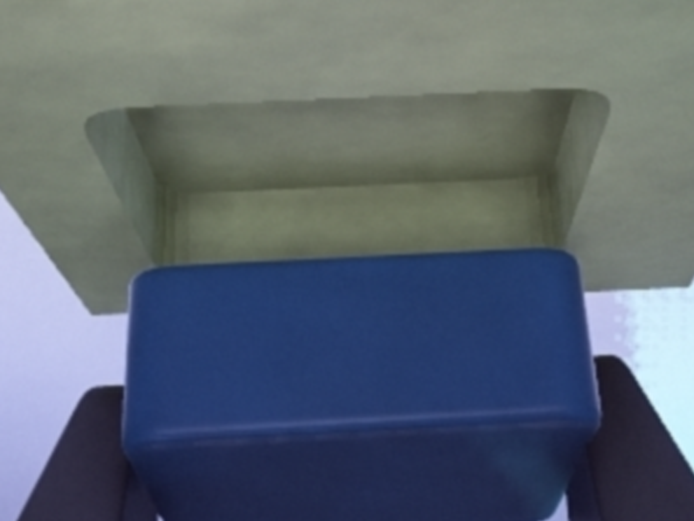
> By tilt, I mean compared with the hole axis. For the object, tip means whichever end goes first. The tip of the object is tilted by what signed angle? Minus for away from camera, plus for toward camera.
-5°

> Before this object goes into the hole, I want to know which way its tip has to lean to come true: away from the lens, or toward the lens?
Toward the lens

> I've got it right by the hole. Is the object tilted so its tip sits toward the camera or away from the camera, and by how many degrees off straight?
Tip away from the camera, 5°

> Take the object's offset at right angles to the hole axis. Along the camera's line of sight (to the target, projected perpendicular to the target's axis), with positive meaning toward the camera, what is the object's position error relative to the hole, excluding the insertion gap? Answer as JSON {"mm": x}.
{"mm": -12}

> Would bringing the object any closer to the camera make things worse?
No
